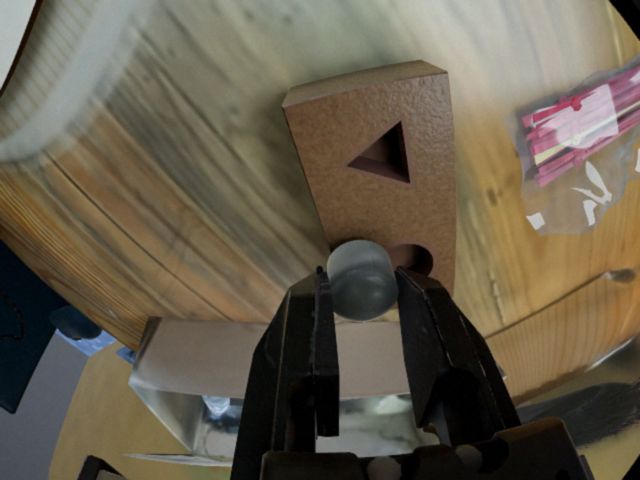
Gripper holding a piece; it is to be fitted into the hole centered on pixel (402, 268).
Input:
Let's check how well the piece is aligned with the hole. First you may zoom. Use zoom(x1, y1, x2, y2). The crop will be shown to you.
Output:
zoom(220, 130, 500, 410)
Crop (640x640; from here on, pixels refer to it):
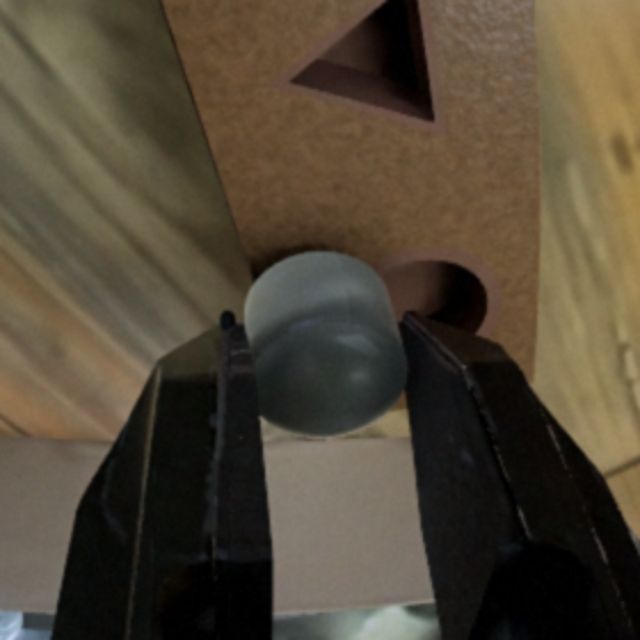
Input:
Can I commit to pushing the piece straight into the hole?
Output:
Not yet. Swing the piece's tail end 7° further from the camera, pivoting on its leading end. Shift the piece 15.2 mm to the right and 9.1 mm further from the camera. Then slide it straight in.
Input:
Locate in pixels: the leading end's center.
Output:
(317, 311)
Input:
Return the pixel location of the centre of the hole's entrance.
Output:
(417, 316)
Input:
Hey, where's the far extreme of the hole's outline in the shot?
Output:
(423, 363)
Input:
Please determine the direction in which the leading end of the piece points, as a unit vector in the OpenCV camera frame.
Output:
[0.02, -0.53, 0.85]
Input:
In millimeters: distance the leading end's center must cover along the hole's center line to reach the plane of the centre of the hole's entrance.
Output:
3.8 mm
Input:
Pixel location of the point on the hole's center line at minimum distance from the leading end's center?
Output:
(421, 332)
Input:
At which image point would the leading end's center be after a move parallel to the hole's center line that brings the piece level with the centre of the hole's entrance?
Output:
(315, 294)
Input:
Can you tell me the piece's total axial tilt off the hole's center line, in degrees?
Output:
7
